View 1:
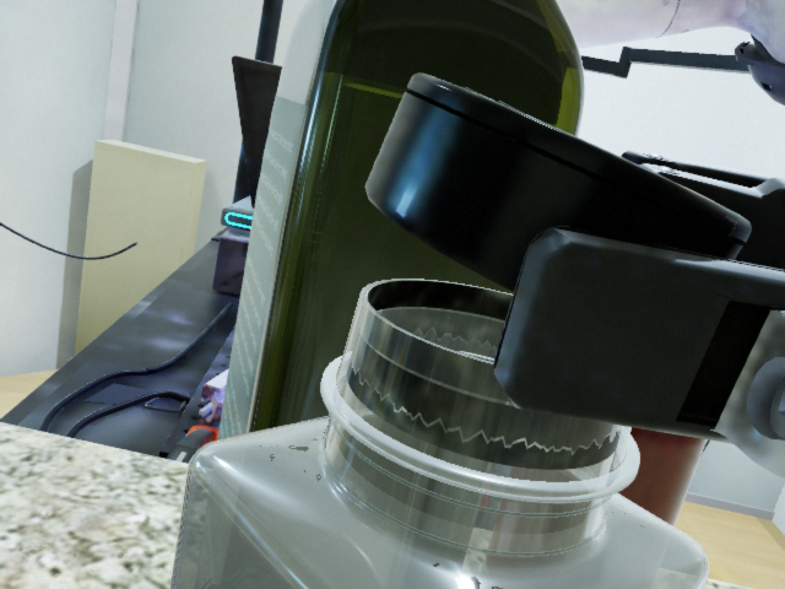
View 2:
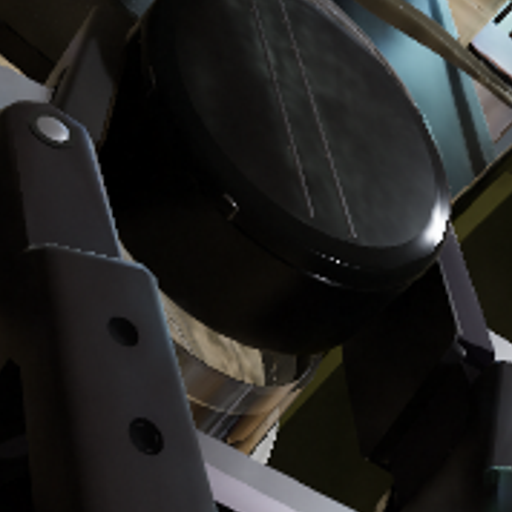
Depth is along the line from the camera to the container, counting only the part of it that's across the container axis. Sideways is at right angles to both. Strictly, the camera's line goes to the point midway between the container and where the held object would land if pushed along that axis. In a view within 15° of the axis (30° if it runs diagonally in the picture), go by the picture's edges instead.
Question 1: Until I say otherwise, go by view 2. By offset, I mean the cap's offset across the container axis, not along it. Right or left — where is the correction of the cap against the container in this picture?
Right

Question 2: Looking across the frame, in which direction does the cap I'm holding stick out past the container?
To the left.

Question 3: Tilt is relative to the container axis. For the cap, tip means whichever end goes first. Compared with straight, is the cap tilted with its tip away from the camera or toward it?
It's tilted with its tip away from the camera.

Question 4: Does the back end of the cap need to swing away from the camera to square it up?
Yes
